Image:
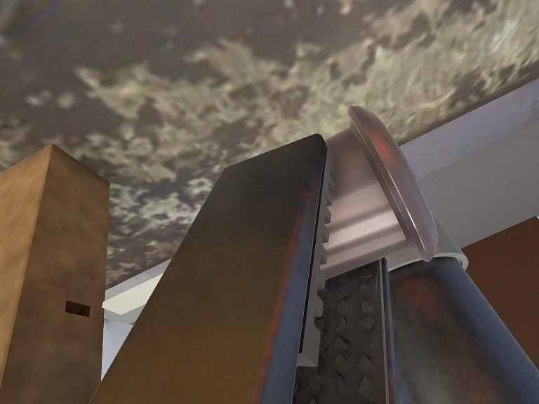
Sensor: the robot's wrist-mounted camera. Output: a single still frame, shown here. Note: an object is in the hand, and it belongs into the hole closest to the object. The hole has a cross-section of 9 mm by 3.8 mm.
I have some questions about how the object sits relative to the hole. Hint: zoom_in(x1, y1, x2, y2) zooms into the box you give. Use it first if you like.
zoom_in(30, 230, 190, 390)
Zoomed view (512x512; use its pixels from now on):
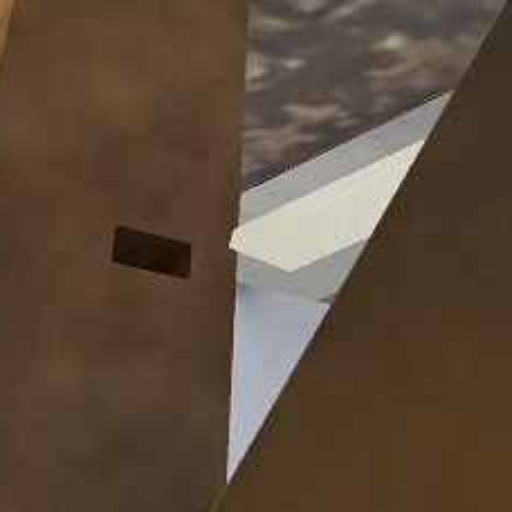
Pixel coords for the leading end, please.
[261, 251]
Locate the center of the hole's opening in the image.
[153, 252]
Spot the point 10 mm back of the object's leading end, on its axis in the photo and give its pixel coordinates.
[337, 216]
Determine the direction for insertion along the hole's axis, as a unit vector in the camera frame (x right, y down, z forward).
[-0.89, 0.42, 0.15]
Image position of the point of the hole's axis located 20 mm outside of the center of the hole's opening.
[320, 175]
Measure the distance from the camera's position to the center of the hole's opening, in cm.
12.0 cm
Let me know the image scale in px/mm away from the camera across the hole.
8.5
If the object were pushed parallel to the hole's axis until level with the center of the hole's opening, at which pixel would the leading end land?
[167, 294]
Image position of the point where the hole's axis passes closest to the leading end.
[246, 209]
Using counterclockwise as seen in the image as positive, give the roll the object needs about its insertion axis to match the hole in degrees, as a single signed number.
10
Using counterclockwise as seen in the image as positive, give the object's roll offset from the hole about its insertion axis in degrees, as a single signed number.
-10
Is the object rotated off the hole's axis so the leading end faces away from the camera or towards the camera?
Away
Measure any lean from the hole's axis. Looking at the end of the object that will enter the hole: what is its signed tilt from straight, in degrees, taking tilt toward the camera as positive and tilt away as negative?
-9°
